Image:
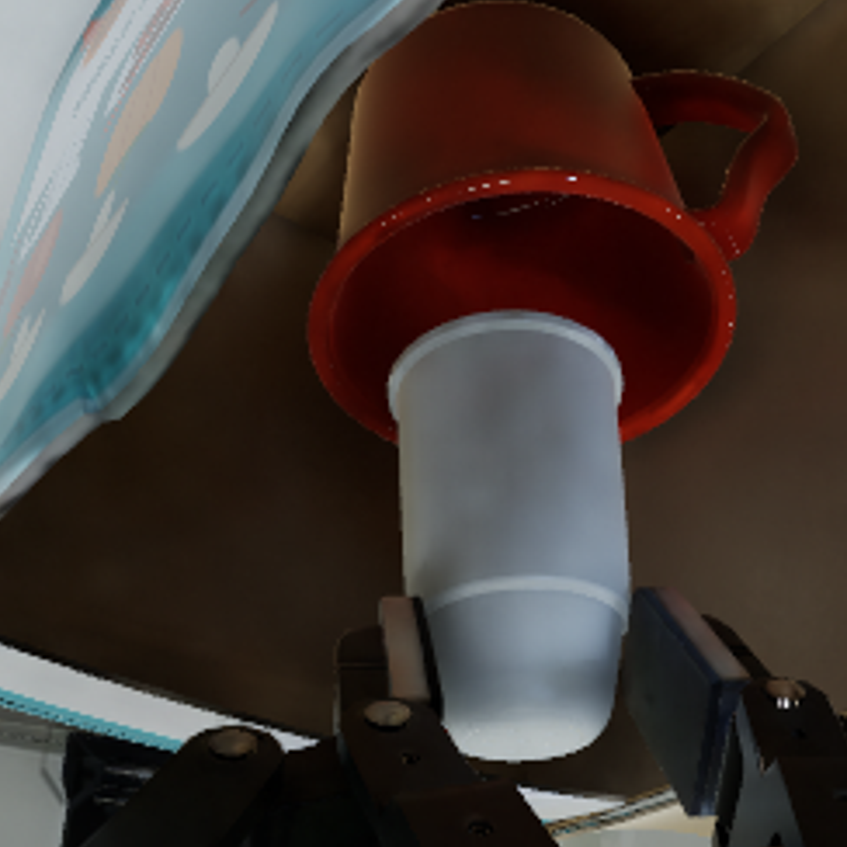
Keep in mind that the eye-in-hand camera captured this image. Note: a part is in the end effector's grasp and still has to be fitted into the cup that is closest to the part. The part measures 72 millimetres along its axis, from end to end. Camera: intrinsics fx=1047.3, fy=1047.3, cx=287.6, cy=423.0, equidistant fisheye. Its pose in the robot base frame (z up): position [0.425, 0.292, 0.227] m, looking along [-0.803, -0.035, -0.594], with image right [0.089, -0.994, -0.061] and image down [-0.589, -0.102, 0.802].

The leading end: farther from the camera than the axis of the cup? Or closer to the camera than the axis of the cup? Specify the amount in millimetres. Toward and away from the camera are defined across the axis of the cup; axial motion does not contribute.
closer, 6.0 mm
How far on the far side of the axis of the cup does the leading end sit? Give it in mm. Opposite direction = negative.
-6.0
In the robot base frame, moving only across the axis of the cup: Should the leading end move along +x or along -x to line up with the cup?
-x
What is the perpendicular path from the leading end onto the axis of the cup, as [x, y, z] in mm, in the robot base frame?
[-4.2, -6.4, 0.0]
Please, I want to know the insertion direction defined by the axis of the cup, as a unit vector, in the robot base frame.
[0.00, 0.00, -1.00]
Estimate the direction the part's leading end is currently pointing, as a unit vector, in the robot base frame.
[0.02, 0.00, -1.00]
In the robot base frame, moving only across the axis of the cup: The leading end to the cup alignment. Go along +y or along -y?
-y
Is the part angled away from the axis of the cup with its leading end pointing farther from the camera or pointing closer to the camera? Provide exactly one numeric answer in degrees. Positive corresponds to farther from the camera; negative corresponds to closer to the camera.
-1
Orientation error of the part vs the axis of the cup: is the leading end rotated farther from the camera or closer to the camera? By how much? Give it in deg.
closer, 1 degree
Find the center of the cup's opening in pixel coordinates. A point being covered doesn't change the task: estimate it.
[525, 344]
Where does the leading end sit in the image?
[504, 382]
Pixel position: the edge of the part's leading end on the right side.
[620, 373]
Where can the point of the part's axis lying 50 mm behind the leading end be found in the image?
[517, 618]
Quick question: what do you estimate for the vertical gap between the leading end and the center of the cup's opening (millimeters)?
14.3 mm
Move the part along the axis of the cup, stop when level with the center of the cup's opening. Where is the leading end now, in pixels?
[500, 327]
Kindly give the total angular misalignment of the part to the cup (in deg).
1 degree
